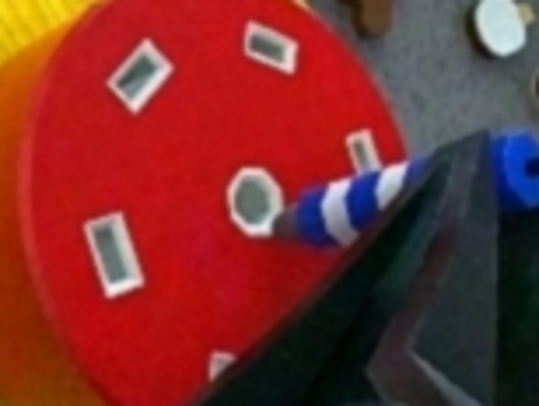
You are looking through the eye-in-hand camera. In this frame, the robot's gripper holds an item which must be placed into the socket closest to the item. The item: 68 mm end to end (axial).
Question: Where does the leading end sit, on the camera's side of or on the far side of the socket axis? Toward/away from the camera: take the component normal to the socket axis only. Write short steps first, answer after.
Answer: Leading end at (281, 228), socket at (256, 202)
Gap along the axis ≈ 8.7 mm
Pushed straight in, it lands at (253, 235)
Its miss has a component of 11.1 px towards the camera
Scale that way ≈ 3.71 px/mm
Offset = 11.1 / 3.71 = 3.0 mm
So: camera's side
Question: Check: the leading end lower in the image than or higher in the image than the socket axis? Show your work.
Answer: Leading end at (281, 228), socket at (256, 202)
Gap along the axis ≈ 8.7 mm
Pushed straight in, it lands at (253, 235)
Its miss has a component of 31.7 px down in the image
Scale that way ≈ 4.83 px/mm
Offset = 31.7 / 4.83 = 6.6 mm
So: lower
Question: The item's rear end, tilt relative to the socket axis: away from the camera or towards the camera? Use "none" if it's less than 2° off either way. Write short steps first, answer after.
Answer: If it were straight, the item would be seen about 41° from end-on
It's seen about 42° from end-on
Its rear end leans 42 - 41 = 1° away from the camera, so its leading end points towards the camera
So: none
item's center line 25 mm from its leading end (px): (369, 207)
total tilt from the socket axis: 1°
